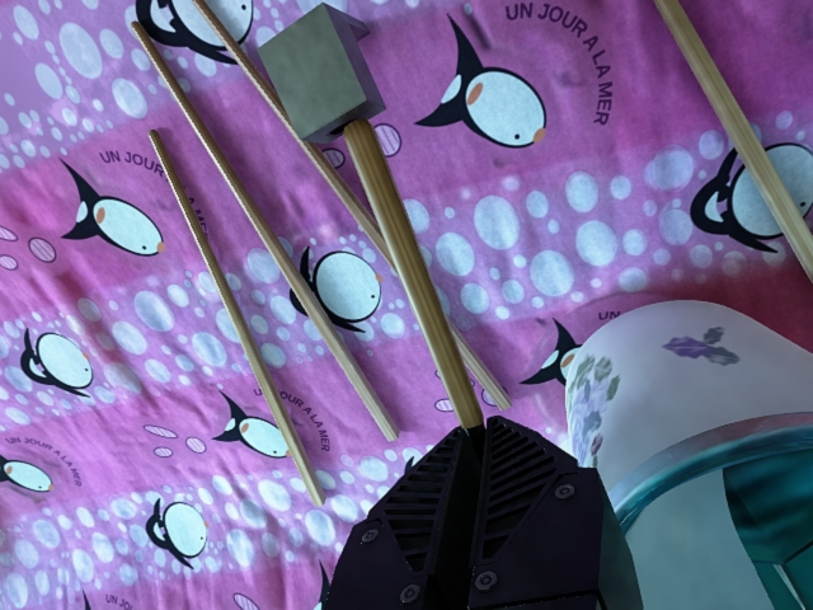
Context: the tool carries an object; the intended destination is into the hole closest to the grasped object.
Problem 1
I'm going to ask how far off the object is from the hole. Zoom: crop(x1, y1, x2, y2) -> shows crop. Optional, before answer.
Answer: crop(270, 50, 440, 220)
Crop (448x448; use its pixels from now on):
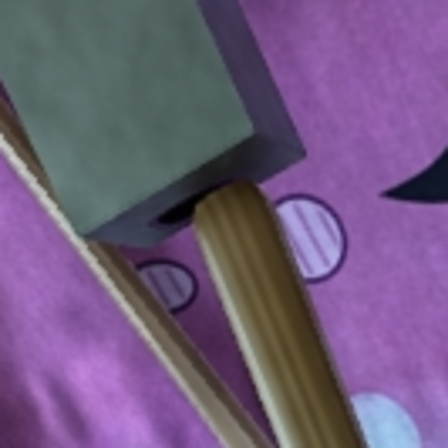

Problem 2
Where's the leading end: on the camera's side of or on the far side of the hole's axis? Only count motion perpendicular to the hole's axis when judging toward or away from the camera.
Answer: camera's side

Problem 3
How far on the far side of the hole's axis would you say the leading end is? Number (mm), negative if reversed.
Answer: -5.0

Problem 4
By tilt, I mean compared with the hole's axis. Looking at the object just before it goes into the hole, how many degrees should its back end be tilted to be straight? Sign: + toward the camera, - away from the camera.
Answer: -8°

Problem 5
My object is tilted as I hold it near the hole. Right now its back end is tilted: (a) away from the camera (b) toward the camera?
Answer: b

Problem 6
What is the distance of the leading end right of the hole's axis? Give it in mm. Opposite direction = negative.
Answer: 3.4

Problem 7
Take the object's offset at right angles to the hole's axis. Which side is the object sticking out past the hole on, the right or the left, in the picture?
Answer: right
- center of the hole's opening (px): [199, 202]
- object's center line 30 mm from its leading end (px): [313, 415]
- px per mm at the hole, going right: 7.7
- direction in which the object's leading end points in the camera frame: [-0.37, -0.93, 0.00]
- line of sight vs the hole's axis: 75°
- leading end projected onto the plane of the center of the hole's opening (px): [218, 181]
